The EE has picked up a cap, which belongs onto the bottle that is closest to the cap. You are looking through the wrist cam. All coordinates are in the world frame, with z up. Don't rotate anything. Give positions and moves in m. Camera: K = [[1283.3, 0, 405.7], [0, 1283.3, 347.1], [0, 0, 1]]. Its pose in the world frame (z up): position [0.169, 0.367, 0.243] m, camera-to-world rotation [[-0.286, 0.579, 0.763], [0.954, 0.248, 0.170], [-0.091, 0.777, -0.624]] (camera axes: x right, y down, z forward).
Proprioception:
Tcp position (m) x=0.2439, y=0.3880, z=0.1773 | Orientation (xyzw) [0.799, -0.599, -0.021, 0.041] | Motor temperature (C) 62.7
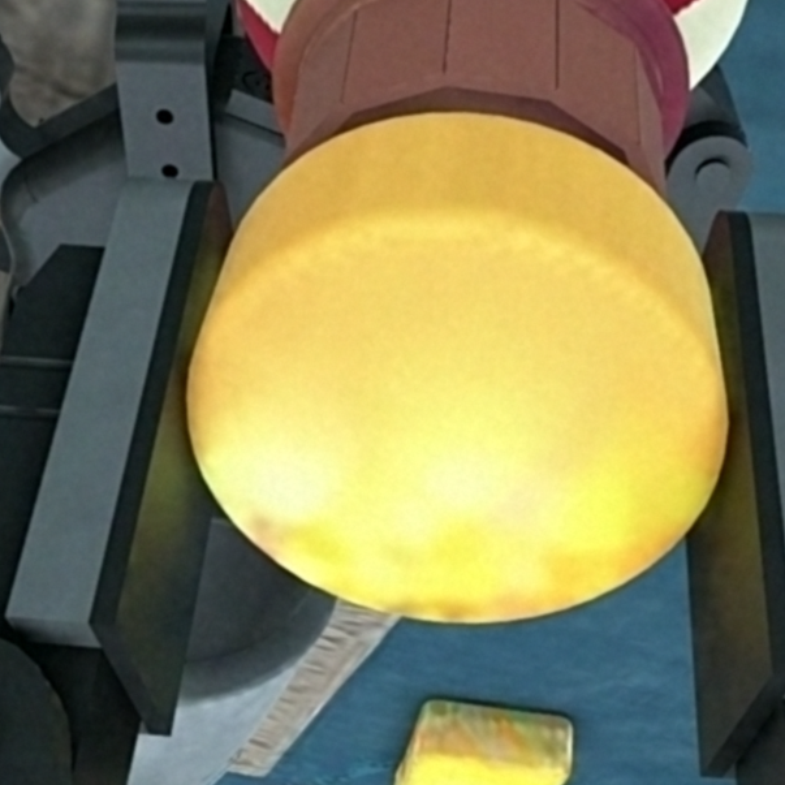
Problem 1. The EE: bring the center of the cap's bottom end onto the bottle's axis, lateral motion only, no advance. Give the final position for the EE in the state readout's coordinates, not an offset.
x=0.2444, y=0.3876, z=0.1773
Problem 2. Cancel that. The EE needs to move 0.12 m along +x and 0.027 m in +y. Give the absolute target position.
x=0.3639, y=0.4150, z=0.1773
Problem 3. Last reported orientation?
[0.799, -0.599, -0.021, 0.041]
